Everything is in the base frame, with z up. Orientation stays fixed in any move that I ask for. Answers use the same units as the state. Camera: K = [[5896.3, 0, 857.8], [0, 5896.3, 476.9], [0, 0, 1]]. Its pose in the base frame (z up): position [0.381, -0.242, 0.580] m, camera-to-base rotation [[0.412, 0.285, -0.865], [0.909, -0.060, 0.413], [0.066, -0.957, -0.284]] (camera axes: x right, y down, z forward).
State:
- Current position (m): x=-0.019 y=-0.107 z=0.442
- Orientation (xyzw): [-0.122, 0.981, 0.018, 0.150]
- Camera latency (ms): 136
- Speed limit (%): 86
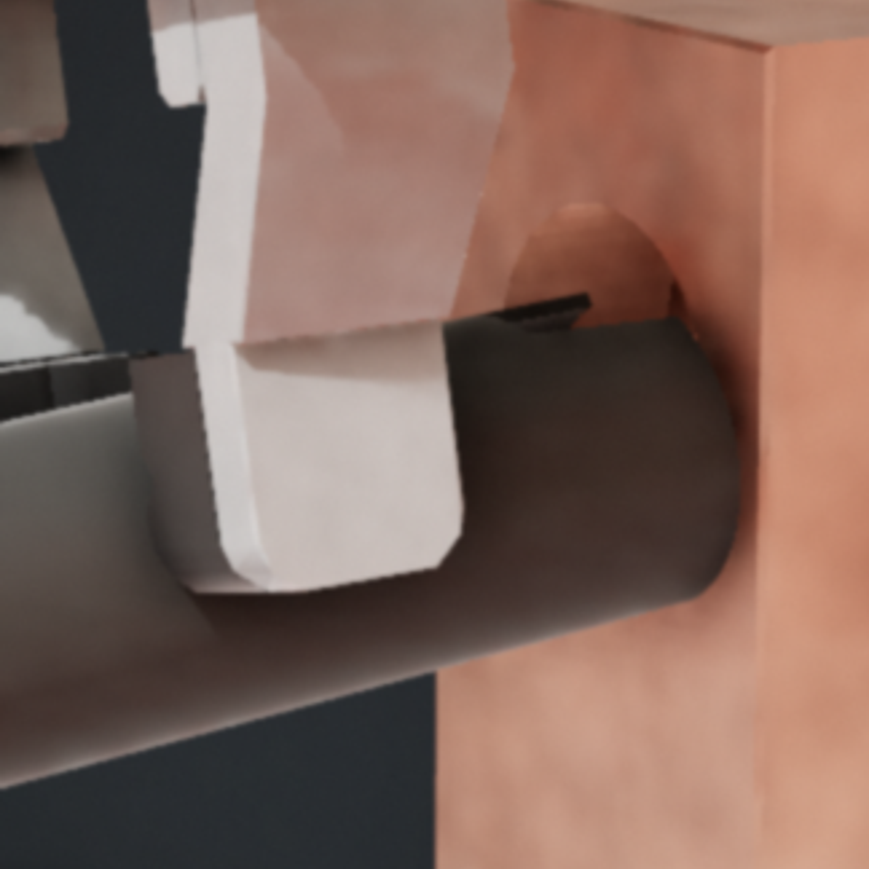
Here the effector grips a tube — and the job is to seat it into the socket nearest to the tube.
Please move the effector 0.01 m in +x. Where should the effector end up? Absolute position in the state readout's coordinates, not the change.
x=-0.009 y=-0.107 z=0.442
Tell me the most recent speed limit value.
86%
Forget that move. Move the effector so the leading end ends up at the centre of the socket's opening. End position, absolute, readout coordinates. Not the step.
x=-0.027 y=-0.108 z=0.446
